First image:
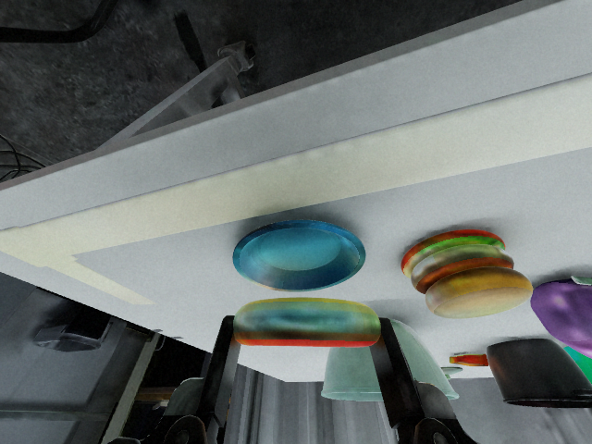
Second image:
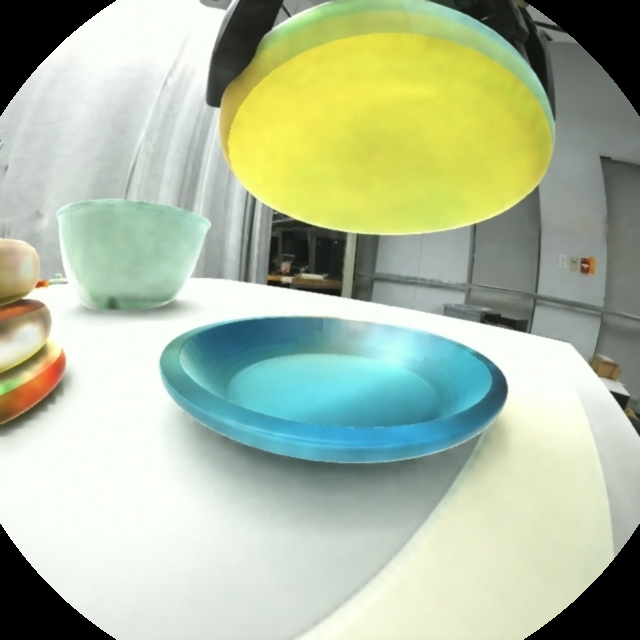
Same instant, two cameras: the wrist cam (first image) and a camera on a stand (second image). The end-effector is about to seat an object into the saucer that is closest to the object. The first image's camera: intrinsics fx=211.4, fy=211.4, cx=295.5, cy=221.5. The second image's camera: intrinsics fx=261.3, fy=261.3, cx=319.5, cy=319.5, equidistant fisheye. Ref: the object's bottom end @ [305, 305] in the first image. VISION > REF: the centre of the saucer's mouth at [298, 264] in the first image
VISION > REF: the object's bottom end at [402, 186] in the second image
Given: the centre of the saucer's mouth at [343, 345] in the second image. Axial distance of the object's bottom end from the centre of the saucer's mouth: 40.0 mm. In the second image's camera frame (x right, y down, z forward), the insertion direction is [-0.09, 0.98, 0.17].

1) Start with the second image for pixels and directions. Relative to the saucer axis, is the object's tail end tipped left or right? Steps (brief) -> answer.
Leading end at [402, 186]
10 mm back along its center line: [396, 150]
If it were straight, that would be at [403, 146]
The difference has a component of 6.3 px left
At about 4.49 px/mm, that's 6.3 / 4.49 = 1.4 mm
Its tail end leans asin(1.4 / 10) = 8° that way, so its leading end points right
Answer: left
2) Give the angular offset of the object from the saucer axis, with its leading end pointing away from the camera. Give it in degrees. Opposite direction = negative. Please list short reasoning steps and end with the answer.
Leading end at [402, 186]
10 mm back along its center line: [396, 150]
If it were straight, that would be at [403, 146]
The difference has a component of 4.0 px away from the camera
At about 2.06 px/mm, that's 4.0 / 2.06 = 1.9 mm
Its tail end leans asin(1.9 / 10) = 11° that way, so its leading end points toward the camera
Answer: -11
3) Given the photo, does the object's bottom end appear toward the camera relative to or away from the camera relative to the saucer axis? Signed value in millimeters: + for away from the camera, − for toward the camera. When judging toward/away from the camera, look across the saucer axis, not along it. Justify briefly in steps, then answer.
The second image: leading end at [402, 186], saucer at [343, 345]
The first image: leading end at [305, 305], saucer at [298, 264]
Let g be the gap along the axis, d the offset away from the second image's camera, and s the offset to the right in the second image
s ≈ 10.8 mm
In the second image it looks 33.5 mm out along the axis: 0.97 g + 0.25 d - 0.02 s = 33.5
In the first image it looks 4.0 mm across the axis (right is positive): -0.62 d - 0.78 s = 4.0
Solving: g = 39.9 mm, d = -20.0 mm
Answer: -20.0
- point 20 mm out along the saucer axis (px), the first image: [298, 289]
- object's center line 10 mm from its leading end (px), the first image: [305, 325]
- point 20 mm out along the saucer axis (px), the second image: [351, 276]
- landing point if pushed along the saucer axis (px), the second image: [383, 373]
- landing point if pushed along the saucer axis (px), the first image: [304, 246]
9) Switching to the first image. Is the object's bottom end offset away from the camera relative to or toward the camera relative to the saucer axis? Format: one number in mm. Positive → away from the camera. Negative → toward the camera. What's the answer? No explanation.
-22.4
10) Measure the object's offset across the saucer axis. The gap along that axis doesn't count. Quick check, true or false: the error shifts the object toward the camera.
True
